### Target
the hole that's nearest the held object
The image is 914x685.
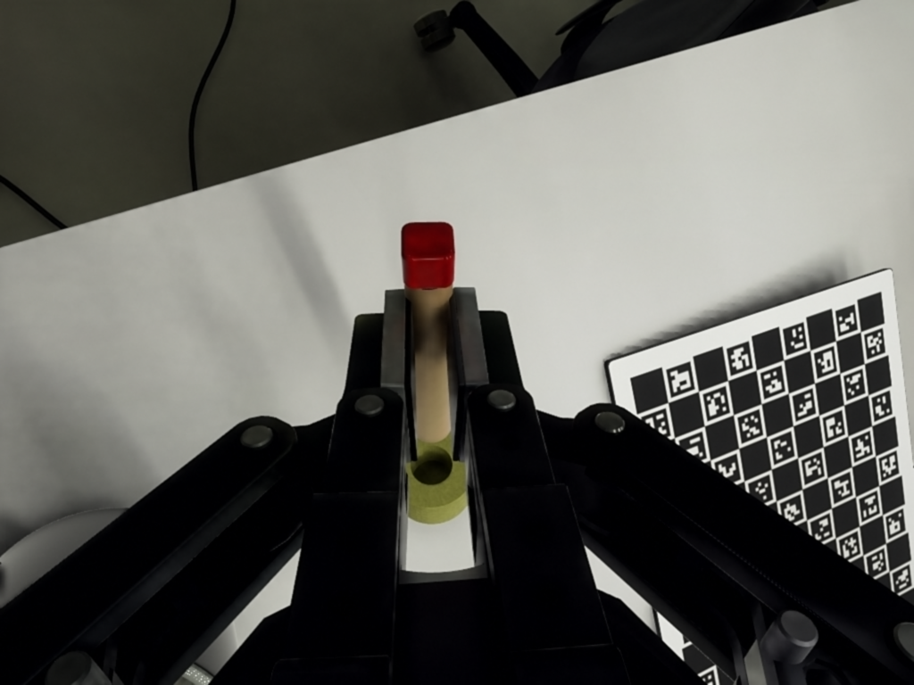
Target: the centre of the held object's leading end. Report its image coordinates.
(431, 424)

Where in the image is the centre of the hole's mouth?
(431, 464)

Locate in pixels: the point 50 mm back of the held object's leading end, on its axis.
(429, 334)

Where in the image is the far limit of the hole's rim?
(430, 445)

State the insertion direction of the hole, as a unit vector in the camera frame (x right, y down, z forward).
[-0.01, 0.57, 0.82]

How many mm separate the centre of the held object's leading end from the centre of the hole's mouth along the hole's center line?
43.2 mm

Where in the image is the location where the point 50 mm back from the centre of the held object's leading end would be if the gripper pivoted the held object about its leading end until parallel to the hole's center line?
(426, 336)

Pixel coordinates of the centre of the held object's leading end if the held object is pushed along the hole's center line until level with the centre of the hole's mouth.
(433, 475)

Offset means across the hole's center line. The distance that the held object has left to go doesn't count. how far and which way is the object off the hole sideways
0.7 mm right

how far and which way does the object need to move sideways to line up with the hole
0.7 mm left

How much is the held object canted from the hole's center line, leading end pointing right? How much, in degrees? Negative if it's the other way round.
-0.8

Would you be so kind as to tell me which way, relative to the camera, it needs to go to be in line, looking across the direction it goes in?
Away from the camera
